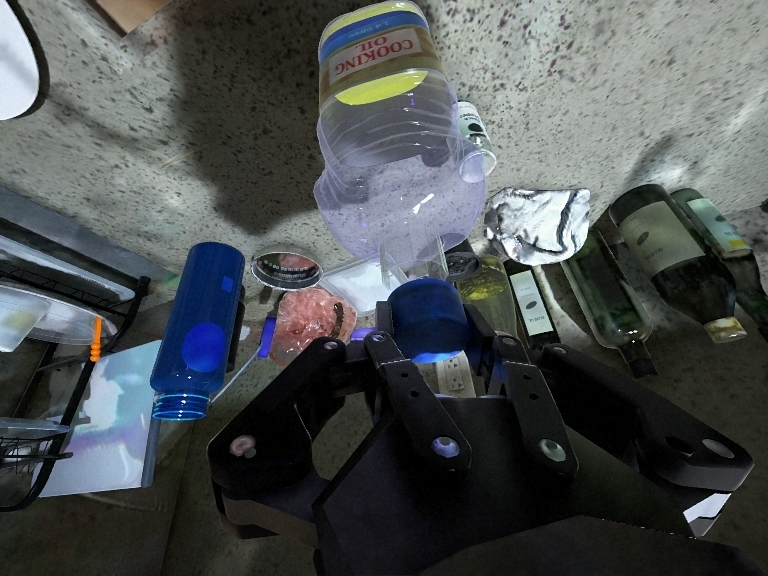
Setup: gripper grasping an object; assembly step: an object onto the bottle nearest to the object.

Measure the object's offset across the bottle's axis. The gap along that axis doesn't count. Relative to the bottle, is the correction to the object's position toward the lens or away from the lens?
Toward the lens
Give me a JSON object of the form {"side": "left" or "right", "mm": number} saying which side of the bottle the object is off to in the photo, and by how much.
{"side": "right", "mm": 2.0}
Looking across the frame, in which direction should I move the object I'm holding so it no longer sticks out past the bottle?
To the left.
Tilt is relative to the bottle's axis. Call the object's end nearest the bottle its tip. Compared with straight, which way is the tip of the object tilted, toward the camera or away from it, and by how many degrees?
Away from the camera, 12°
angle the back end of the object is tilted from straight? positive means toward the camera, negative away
+12°
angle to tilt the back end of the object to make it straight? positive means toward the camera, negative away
-12°
